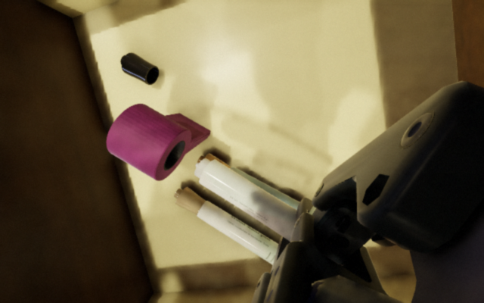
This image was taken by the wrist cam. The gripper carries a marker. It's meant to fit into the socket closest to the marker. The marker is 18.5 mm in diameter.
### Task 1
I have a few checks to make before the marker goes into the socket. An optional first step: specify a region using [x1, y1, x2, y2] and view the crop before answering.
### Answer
[110, 90, 260, 240]
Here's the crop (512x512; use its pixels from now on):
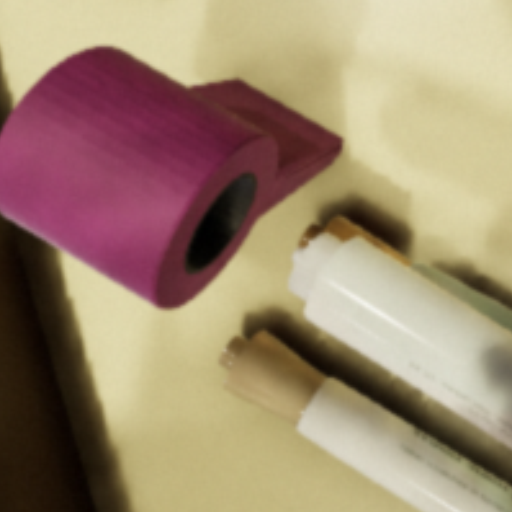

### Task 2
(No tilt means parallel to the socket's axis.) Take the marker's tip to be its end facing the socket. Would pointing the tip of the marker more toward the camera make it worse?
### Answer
No

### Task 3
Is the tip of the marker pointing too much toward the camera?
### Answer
No

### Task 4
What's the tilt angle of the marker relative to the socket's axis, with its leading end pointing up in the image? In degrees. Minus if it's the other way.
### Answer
2

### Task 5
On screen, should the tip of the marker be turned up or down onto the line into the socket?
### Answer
down

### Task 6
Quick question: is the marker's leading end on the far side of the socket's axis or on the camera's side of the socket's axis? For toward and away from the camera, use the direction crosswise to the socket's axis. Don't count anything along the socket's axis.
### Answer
Far side

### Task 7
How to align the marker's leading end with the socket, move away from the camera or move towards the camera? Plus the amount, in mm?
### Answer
Towards, 6.8 mm

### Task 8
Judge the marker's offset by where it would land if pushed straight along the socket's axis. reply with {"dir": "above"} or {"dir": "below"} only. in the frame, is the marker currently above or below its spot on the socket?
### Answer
{"dir": "above"}

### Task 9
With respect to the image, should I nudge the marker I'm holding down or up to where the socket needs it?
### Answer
down

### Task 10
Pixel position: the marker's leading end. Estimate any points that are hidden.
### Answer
[294, 252]

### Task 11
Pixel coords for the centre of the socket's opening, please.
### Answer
[222, 223]

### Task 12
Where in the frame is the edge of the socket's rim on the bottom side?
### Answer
[192, 269]

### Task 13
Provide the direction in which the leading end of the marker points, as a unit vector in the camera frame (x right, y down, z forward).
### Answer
[-0.85, -0.49, 0.22]

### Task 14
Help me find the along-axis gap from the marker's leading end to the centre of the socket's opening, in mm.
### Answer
12.8 mm

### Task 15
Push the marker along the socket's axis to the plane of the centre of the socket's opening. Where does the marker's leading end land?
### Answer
[238, 219]
